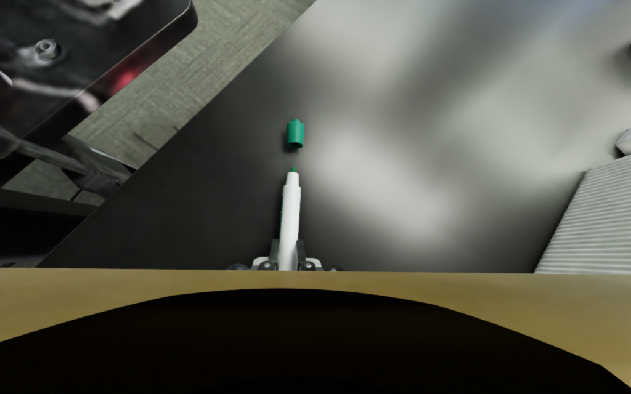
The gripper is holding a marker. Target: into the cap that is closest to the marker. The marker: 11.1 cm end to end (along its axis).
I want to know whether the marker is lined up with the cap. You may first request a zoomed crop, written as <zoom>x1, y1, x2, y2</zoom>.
<zoom>240, 120, 340, 220</zoom>
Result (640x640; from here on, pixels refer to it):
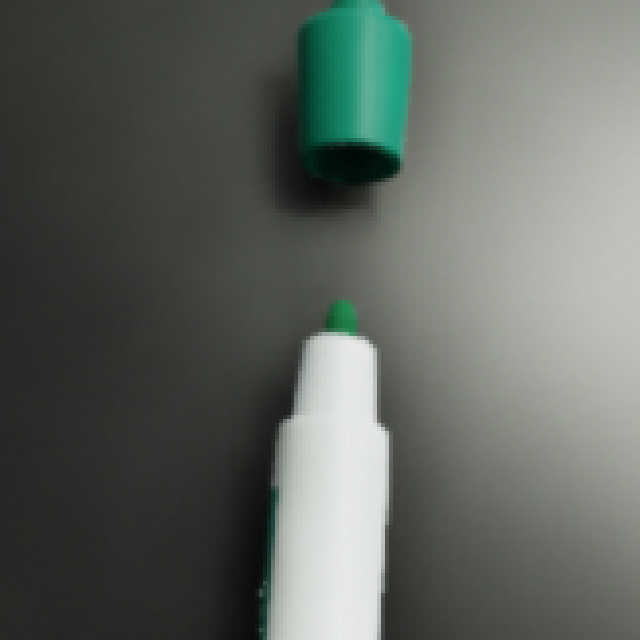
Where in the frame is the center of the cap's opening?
(351, 164)
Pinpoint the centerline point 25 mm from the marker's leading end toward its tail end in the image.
(332, 454)
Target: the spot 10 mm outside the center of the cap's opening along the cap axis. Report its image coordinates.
(348, 221)
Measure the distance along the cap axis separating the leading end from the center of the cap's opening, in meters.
0.024
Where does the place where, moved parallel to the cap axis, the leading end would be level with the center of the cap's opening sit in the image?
(350, 163)
